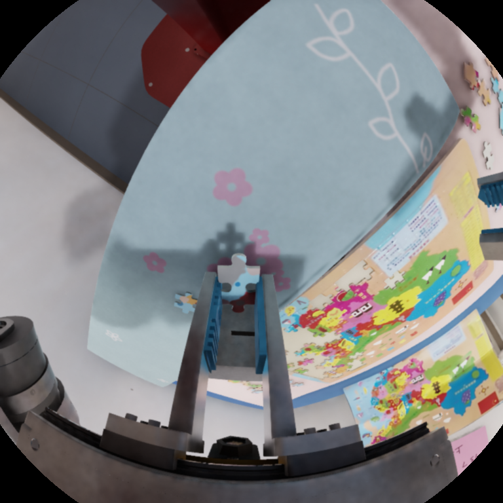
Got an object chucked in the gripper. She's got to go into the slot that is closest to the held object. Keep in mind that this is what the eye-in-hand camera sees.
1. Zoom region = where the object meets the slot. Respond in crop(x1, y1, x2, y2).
crop(170, 220, 310, 360)
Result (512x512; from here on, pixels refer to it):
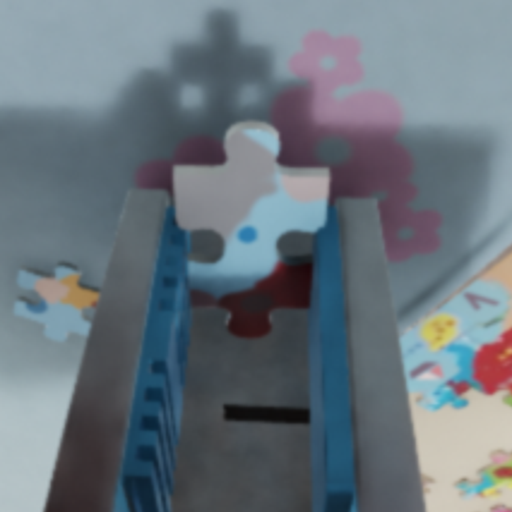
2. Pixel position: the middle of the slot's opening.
(283, 415)
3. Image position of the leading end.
(249, 334)
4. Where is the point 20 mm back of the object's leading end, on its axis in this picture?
(250, 248)
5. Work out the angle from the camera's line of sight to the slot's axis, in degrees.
32.3
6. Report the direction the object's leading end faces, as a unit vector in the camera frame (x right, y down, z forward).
[-0.05, 0.83, 0.56]
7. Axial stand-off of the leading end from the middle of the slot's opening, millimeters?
22 mm
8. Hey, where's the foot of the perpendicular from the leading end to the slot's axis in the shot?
(287, 342)
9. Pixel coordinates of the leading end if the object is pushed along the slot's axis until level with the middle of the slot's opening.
(250, 408)
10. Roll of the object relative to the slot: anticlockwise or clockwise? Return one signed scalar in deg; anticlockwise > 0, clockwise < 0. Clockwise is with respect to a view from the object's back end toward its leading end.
3.3
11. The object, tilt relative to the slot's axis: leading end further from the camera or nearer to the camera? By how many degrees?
1.1 degrees nearer
